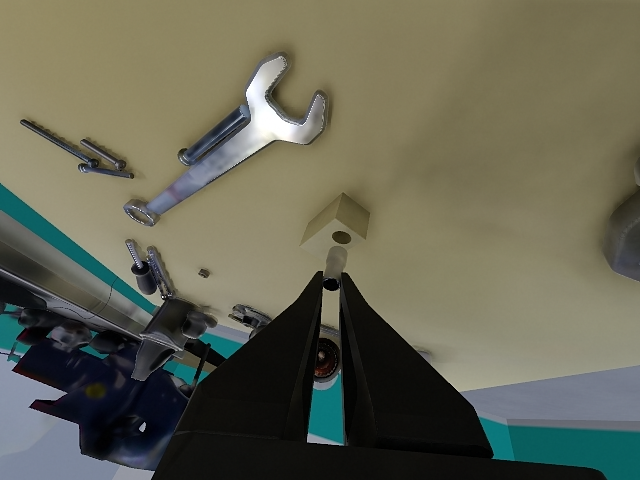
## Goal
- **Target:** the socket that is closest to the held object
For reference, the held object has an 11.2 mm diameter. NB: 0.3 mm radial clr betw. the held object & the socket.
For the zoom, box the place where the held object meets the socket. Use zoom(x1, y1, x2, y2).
zoom(290, 220, 400, 330)
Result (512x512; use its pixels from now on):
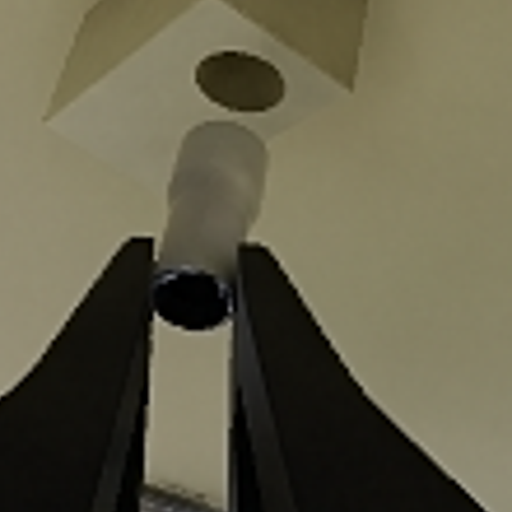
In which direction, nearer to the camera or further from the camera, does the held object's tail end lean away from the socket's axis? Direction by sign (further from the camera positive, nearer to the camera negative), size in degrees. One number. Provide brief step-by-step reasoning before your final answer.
If it were straight, the held object would be seen about 54° from end-on
It's seen about 39° from end-on
Its tail end leans 54 - 39 = 15° nearer to the camera, so its leading end points further from the camera
Final answer: -15
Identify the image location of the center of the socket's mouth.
(240, 82)
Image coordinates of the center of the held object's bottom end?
(224, 155)
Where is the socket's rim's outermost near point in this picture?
(247, 53)
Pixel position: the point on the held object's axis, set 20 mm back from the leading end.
(198, 268)
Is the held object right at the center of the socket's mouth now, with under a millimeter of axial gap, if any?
no
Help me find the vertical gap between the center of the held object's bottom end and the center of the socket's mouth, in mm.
10.4 mm
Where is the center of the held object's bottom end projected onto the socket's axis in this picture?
(224, 146)
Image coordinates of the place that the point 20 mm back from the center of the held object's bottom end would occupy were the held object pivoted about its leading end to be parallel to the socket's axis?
(188, 296)
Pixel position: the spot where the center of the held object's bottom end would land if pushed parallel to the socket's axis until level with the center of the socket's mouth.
(239, 91)
